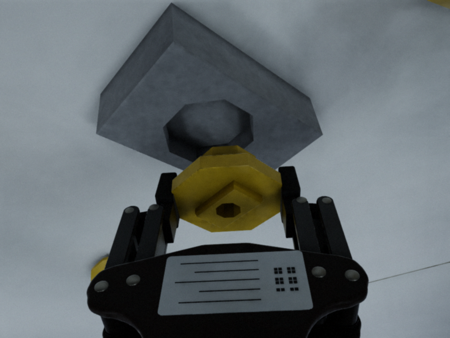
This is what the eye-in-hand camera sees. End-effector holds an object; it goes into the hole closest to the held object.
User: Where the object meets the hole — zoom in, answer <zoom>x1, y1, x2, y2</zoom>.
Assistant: <zoom>110, 30, 320, 240</zoom>
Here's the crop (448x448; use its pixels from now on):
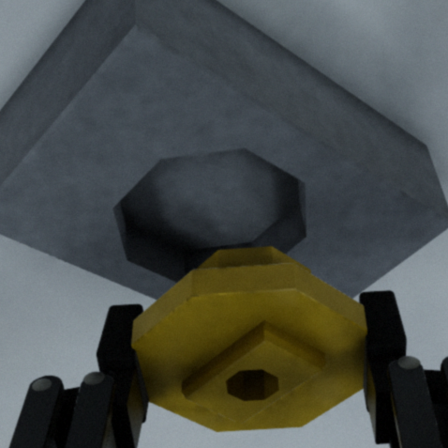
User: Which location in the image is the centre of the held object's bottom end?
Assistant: (249, 290)
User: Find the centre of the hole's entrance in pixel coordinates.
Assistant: (213, 223)
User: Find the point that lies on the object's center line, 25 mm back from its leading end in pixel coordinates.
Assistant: (252, 379)
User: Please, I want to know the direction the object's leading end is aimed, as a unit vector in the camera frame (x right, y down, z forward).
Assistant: [-0.02, -0.75, 0.66]
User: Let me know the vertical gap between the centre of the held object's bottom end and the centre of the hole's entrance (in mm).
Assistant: 24 mm
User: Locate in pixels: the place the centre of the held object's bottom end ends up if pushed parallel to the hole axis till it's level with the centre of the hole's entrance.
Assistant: (238, 213)
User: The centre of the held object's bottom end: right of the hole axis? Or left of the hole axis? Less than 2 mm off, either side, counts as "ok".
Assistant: Right
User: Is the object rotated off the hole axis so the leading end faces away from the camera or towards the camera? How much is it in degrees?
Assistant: Away, 3°
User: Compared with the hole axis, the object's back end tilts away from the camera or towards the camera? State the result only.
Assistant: Towards
